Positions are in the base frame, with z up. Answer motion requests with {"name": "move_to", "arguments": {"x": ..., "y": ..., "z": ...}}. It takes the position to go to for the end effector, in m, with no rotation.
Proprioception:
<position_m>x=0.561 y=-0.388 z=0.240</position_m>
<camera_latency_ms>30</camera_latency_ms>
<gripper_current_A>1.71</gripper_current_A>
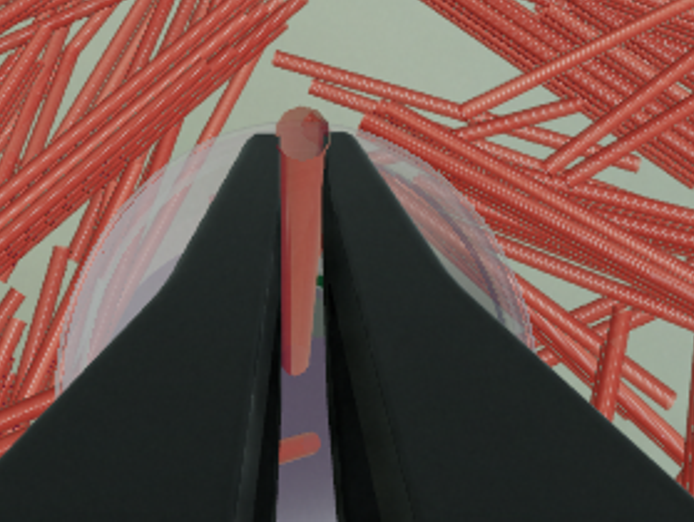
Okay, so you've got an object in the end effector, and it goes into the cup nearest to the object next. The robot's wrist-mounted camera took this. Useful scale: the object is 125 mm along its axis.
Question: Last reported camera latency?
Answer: 30 ms
